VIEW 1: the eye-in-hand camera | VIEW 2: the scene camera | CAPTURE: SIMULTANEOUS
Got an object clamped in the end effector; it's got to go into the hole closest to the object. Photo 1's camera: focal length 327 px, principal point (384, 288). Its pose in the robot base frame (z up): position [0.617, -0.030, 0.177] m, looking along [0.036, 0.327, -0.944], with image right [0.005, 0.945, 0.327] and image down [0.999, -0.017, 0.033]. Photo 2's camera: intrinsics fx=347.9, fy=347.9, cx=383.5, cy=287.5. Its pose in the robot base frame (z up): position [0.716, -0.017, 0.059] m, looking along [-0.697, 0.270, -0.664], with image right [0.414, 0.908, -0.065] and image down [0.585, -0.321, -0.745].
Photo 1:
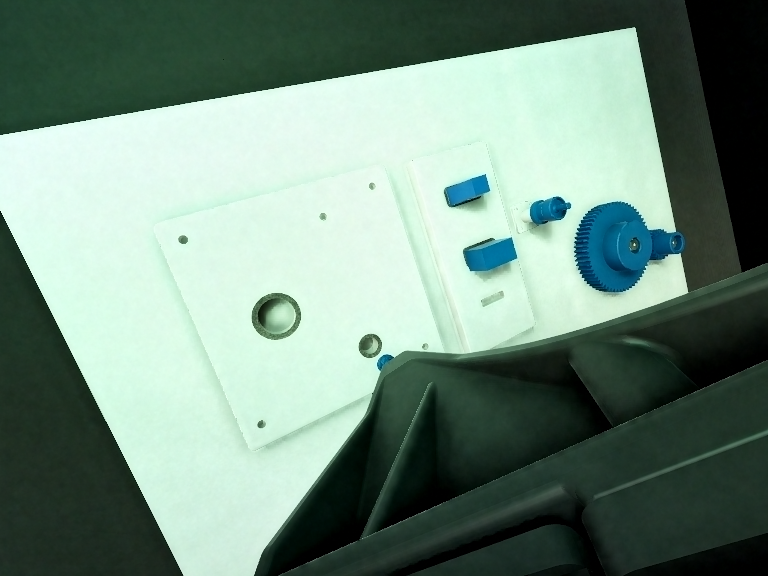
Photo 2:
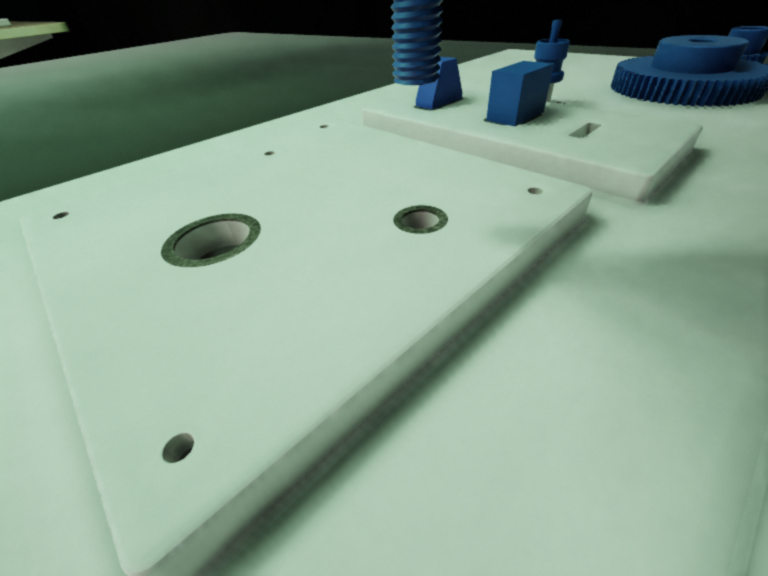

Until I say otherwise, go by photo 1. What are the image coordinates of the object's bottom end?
(385, 363)
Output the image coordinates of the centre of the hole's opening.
(370, 345)
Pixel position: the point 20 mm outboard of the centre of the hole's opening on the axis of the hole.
(382, 354)
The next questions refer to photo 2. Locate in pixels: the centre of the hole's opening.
(420, 218)
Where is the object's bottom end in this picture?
(416, 79)
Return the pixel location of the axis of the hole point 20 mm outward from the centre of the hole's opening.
(420, 129)
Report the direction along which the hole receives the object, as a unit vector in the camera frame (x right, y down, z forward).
[0.07, 0.74, 0.66]
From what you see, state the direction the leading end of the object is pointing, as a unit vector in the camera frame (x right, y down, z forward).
[0.06, 0.73, 0.68]
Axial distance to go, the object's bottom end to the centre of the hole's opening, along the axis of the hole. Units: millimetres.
29.1 mm
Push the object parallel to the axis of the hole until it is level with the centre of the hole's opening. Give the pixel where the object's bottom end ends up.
(416, 223)
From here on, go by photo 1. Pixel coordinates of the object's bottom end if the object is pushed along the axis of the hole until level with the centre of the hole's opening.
(367, 349)
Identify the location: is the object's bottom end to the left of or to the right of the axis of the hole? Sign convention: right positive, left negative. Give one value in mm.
-1.9
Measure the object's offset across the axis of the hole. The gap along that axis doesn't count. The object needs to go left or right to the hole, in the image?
Right
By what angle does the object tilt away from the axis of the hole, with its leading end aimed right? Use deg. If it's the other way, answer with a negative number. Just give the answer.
0
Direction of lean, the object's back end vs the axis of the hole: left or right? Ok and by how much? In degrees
0°
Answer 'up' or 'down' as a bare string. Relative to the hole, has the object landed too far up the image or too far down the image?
down
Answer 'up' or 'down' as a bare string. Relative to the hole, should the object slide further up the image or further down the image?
up
